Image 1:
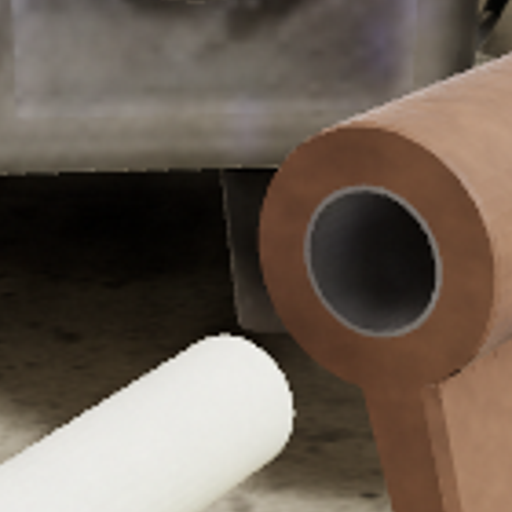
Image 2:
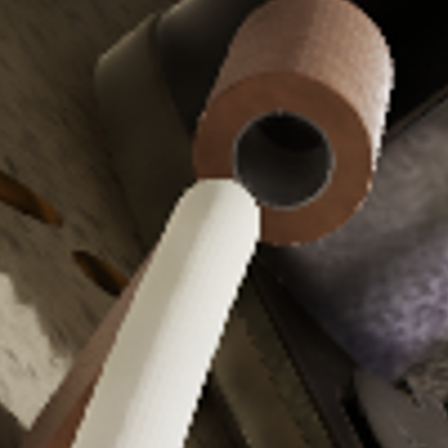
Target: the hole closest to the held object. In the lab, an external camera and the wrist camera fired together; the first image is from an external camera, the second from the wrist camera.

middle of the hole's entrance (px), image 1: (371, 262)
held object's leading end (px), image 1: (249, 390)
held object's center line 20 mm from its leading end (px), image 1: (75, 505)
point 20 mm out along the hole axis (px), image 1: (219, 341)
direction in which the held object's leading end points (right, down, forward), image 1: [0.64, -0.42, 0.65]
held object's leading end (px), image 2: (220, 215)
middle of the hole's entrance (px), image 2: (282, 160)
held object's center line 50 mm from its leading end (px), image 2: (138, 382)
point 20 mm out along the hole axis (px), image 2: (267, 210)
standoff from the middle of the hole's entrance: 13.9 mm
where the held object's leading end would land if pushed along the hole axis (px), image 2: (232, 180)
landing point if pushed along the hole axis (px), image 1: (350, 333)
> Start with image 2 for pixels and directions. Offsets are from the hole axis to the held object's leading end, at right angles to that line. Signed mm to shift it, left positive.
-5.0 mm
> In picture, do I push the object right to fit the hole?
Yes
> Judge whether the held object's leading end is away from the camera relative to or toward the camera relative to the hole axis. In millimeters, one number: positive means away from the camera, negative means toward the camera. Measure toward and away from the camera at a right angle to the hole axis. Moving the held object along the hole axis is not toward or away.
4.3
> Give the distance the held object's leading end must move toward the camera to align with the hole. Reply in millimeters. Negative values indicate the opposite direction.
4.3
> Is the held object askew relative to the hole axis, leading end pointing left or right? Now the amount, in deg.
right, 3°
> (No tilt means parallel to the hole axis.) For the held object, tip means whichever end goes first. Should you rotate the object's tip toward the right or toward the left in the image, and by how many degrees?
Toward the left, 3°
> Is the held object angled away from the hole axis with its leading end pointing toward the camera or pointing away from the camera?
toward
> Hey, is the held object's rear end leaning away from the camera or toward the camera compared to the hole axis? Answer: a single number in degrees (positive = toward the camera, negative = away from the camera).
-3
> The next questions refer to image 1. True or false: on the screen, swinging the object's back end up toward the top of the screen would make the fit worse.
False
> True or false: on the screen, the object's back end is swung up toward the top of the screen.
False
